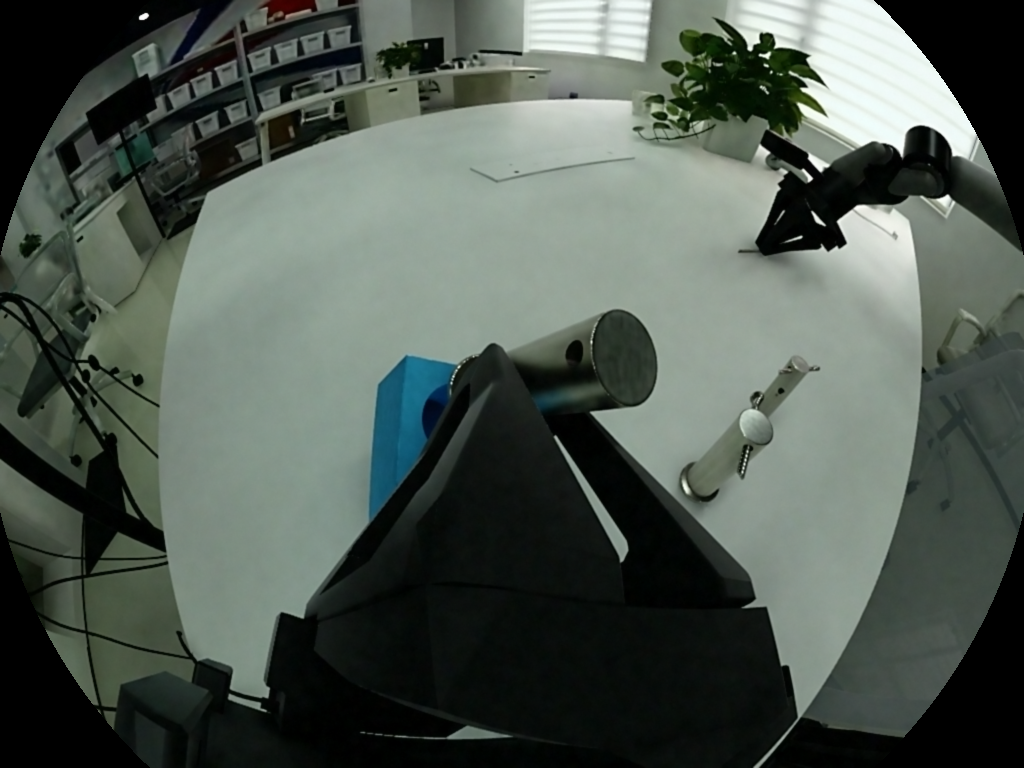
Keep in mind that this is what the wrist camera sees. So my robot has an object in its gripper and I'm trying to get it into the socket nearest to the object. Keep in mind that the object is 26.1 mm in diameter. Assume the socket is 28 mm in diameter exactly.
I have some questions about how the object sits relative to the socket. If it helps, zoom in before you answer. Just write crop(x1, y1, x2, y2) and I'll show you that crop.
crop(370, 210, 670, 510)
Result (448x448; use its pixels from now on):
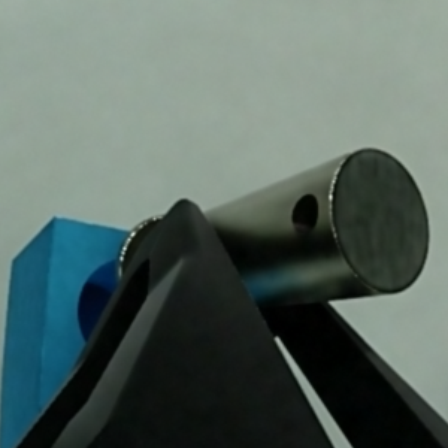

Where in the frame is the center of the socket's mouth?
(132, 314)

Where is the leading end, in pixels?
(168, 273)

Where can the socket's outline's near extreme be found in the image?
(81, 332)

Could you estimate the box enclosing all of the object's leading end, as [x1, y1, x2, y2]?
[114, 216, 217, 330]

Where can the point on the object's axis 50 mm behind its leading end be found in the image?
(314, 236)

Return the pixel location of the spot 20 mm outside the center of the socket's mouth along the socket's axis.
(170, 302)

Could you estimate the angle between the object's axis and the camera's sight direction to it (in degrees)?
26.5 deg

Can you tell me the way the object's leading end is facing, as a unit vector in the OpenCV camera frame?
[-0.50, 0.13, 0.85]

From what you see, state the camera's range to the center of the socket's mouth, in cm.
13.3 cm

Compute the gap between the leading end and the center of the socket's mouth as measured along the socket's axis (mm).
13.7 mm

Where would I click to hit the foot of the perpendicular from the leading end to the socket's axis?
(157, 306)

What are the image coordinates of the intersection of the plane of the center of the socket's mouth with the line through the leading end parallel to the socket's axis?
(142, 283)

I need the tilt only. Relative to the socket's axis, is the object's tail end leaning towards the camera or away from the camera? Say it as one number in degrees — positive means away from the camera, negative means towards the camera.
-3.5

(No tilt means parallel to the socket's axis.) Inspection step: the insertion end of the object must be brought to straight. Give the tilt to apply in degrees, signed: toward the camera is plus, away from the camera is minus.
3.5°

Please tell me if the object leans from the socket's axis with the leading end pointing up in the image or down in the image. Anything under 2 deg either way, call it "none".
up

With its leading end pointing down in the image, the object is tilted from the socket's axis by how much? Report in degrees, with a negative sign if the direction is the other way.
-3.9

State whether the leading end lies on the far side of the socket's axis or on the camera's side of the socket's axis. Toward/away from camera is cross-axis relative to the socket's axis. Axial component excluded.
far side

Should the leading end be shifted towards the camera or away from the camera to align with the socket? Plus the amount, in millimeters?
towards, 5.6 mm
